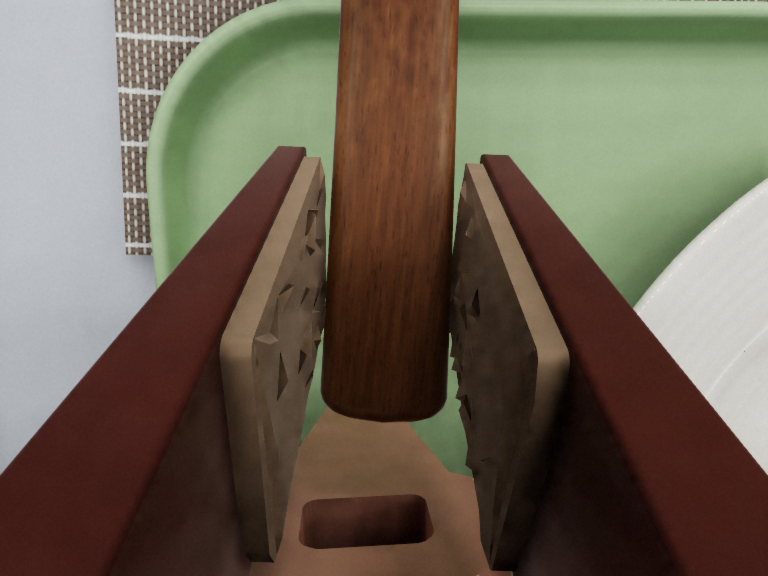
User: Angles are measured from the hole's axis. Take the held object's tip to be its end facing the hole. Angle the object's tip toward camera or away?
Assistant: away
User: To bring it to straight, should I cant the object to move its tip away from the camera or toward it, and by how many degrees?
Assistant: Tip away from the camera, 5°
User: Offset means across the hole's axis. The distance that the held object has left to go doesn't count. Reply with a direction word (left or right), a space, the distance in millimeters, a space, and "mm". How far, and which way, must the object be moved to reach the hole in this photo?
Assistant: left 2.9 mm
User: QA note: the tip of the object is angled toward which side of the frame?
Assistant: Left
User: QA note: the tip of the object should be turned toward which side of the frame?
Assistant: Right
